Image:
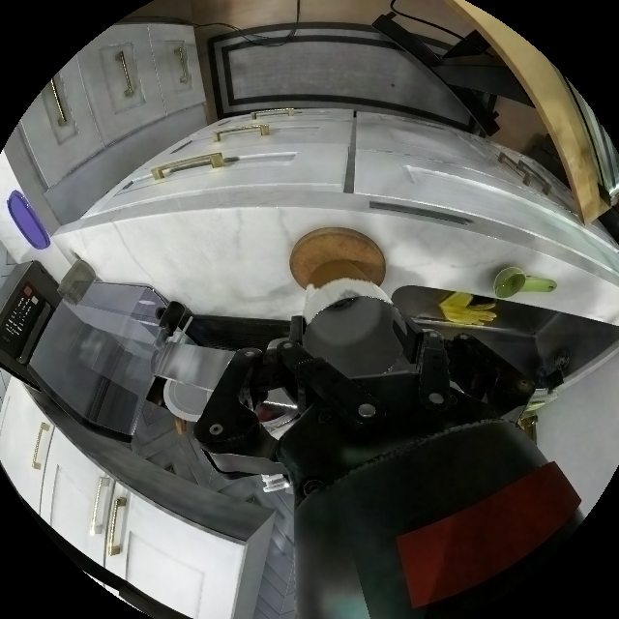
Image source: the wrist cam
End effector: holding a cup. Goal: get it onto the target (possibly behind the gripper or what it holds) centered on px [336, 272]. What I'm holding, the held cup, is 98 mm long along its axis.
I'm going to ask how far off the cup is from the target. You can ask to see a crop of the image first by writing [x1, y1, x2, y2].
[220, 170, 450, 400]
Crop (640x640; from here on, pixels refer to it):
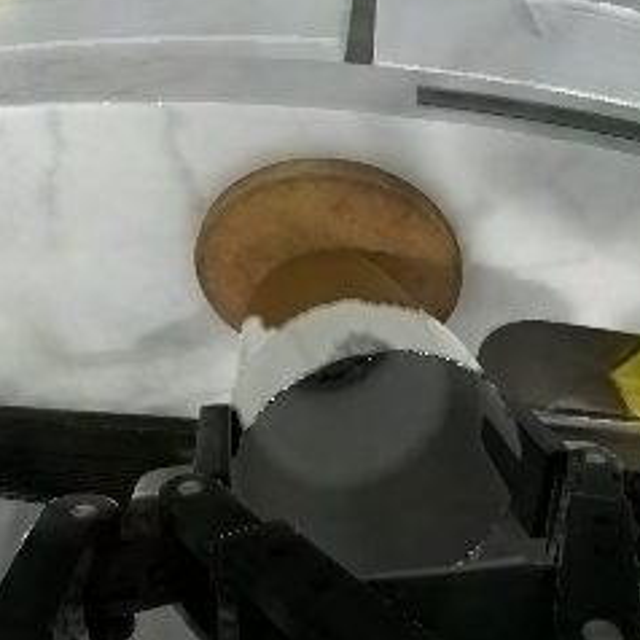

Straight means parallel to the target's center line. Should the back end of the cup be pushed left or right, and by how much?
Left, 11°

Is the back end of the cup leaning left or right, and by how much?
Right, 11°

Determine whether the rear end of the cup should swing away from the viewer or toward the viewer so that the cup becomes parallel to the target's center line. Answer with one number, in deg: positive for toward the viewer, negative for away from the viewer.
-28

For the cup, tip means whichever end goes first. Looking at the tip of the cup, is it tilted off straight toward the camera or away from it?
Away

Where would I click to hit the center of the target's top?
(326, 283)

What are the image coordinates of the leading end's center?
(321, 320)

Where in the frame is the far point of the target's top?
(314, 365)

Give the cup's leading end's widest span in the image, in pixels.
135

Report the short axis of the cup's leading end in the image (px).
124

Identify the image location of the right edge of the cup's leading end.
(386, 325)

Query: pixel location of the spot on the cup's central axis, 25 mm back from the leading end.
(332, 350)

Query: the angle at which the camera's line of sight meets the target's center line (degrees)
45

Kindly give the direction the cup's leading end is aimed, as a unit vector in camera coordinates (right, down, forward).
[-0.04, -0.47, 0.88]

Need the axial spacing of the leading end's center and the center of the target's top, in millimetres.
18.6

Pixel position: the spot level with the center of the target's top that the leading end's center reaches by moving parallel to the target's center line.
(326, 283)

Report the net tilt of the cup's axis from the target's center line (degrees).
29
